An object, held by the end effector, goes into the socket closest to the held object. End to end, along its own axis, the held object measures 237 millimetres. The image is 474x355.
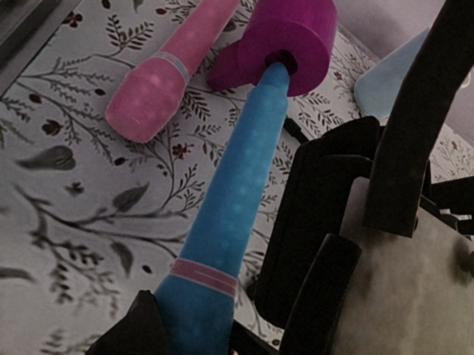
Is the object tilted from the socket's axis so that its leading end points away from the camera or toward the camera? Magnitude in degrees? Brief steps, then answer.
Leading end at (278, 70)
50 mm back along its center line: (263, 114)
If it were straight, that would be at (264, 118)
The difference has a component of 3.0 px toward the camera
At about 0.83 px/mm, that's 3.0 / 0.83 = 3.6 mm
Its tail end leans asin(3.6 / 50) = 4° that way, so its leading end points away from the camera
So: away, 4°

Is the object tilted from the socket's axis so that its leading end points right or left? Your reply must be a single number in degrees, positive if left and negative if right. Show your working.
Leading end at (278, 70)
50 mm back along its center line: (263, 114)
If it were straight, that would be at (264, 118)
The difference has a component of 2.1 px left
At about 1.33 px/mm, that's 2.1 / 1.33 = 1.6 mm
Its tail end leans asin(1.6 / 50) = 2° that way, so its leading end points right
So: -2

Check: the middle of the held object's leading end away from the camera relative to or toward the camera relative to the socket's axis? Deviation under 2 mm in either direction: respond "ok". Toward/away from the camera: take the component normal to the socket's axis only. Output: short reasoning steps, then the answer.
Leading end at (278, 70), socket at (281, 64)
Gap along the axis ≈ 4.5 mm
Pushed straight in, it lands at (280, 67)
Its miss has a component of 2.8 px away from the camera
Scale that way ≈ 0.98 px/mm
Offset = 2.8 / 0.98 = 2.9 mm
So: away
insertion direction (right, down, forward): [0.29, -0.88, 0.39]
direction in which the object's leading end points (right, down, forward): [0.31, -0.84, 0.45]
